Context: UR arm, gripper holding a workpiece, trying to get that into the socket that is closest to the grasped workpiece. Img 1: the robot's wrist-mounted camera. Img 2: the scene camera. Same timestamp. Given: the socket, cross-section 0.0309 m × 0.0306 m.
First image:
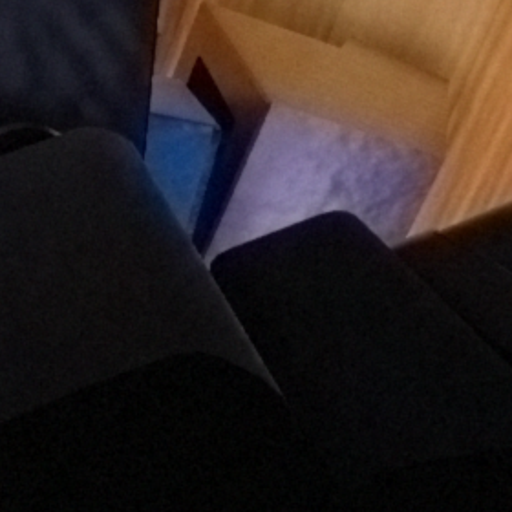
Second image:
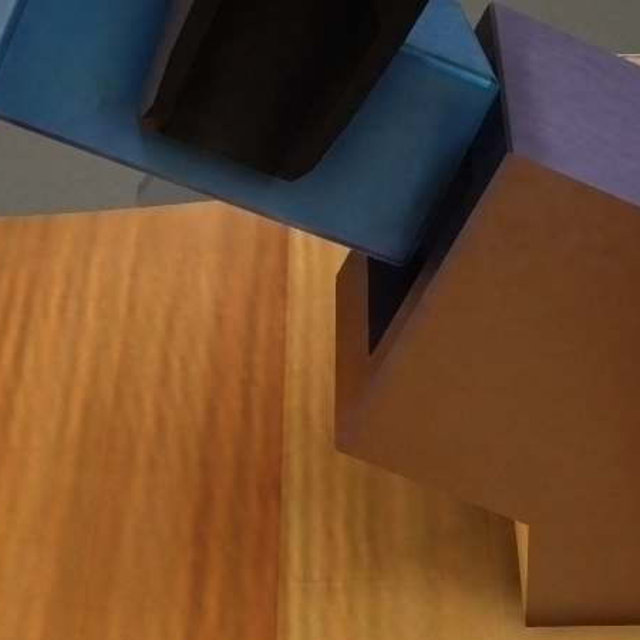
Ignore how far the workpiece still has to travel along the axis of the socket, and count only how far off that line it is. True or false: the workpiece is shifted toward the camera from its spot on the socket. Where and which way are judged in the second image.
True

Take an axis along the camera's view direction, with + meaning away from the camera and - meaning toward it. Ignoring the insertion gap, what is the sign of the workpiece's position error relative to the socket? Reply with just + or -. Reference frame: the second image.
-

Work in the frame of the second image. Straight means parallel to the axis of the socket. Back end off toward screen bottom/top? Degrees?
Toward screen bottom, 2°

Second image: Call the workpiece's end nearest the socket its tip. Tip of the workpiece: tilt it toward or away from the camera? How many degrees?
Toward, 5°

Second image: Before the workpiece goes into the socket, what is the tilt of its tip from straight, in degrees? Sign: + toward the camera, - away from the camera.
-5°

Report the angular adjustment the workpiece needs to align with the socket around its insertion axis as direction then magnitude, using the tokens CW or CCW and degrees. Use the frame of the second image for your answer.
CW 7

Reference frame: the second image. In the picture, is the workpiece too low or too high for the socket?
It's too high in the picture.

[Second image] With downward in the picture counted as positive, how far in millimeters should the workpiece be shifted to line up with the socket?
+10.7 mm
